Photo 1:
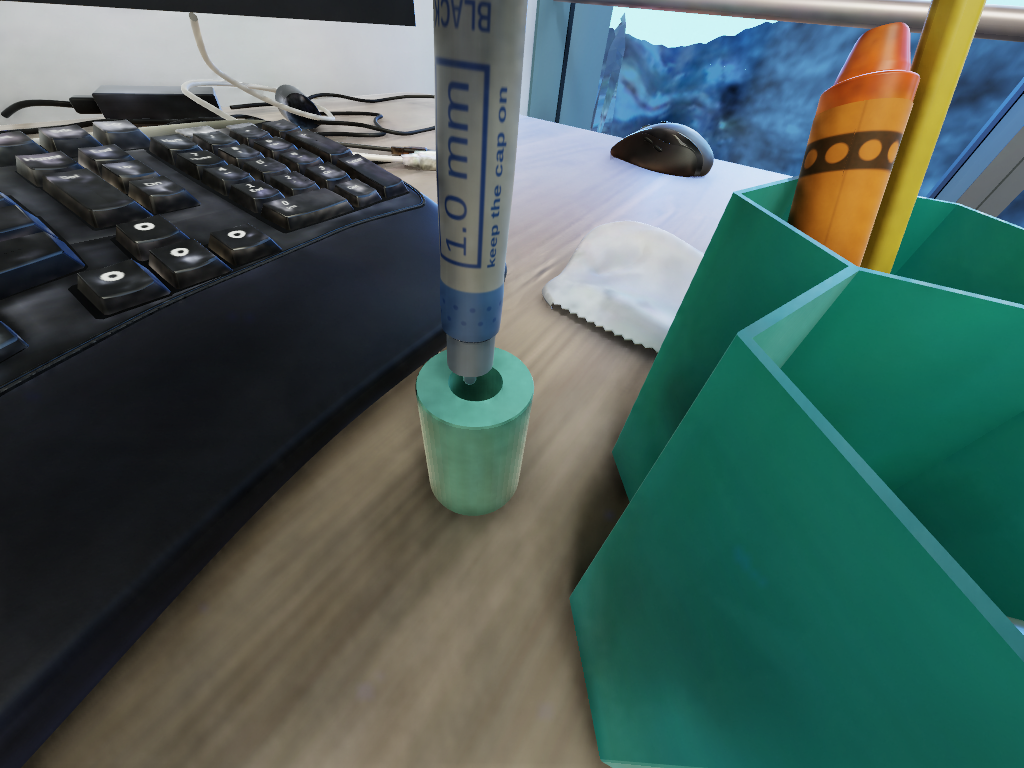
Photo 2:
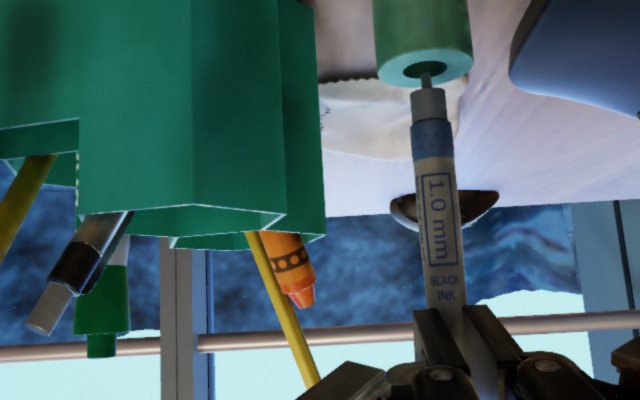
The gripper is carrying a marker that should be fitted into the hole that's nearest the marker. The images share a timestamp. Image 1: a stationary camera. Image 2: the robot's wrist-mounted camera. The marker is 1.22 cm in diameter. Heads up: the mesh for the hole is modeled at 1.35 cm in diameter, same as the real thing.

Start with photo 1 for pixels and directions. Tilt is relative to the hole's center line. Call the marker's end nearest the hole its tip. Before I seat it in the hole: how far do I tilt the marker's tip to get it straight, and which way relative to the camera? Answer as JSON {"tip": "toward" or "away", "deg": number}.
{"tip": "away", "deg": 2}

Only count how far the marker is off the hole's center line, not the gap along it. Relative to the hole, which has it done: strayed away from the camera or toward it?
toward

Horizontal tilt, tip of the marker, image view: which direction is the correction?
Right

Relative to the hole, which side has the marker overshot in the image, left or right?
Left

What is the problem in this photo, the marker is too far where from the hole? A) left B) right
A

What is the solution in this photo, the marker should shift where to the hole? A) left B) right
B
